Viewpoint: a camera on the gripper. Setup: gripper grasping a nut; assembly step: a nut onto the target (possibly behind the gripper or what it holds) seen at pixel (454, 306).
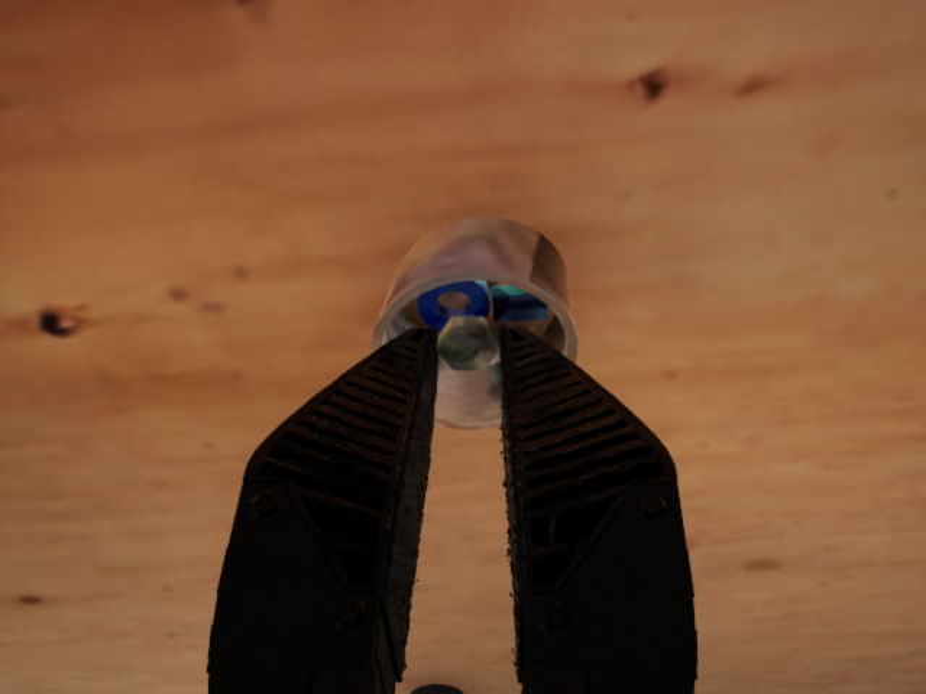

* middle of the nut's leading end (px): (468, 335)
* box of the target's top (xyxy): [417, 276, 490, 334]
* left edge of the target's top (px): (417, 305)
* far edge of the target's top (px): (453, 334)
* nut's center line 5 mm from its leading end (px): (467, 352)
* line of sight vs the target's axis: 37.7°
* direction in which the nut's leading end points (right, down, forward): [0.03, -0.71, 0.70]
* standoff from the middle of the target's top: 7.0 mm
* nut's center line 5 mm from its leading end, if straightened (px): (468, 350)
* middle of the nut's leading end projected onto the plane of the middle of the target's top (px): (468, 315)

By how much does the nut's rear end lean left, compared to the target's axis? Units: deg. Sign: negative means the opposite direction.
1.0

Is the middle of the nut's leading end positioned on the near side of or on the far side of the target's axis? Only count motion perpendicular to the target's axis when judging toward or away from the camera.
far side

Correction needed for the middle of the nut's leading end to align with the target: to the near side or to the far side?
near side

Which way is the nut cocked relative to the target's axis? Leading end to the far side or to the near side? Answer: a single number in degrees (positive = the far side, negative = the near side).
-4.8

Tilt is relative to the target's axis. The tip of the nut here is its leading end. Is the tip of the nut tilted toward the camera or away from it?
toward
